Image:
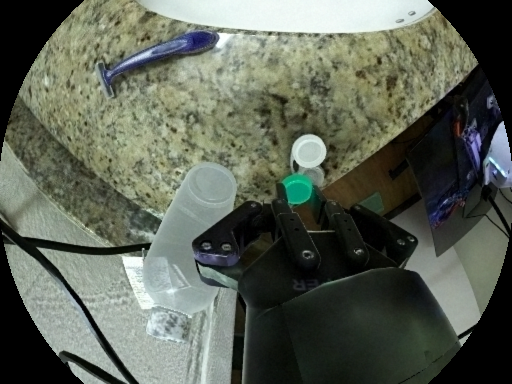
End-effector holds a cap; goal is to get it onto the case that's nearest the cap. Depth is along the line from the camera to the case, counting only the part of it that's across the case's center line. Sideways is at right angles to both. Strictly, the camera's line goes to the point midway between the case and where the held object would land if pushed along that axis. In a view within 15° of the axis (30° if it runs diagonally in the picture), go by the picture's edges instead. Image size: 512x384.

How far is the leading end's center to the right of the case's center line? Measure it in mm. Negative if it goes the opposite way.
-17

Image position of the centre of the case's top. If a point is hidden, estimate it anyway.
x=311, y=180

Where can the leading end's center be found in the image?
x=296, y=187

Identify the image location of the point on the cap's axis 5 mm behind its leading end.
x=296, y=190

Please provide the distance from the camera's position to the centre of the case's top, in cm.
18.3 cm

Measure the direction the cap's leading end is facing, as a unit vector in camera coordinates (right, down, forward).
[0.04, -0.66, 0.75]

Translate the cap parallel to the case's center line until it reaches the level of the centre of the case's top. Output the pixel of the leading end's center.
x=294, y=181
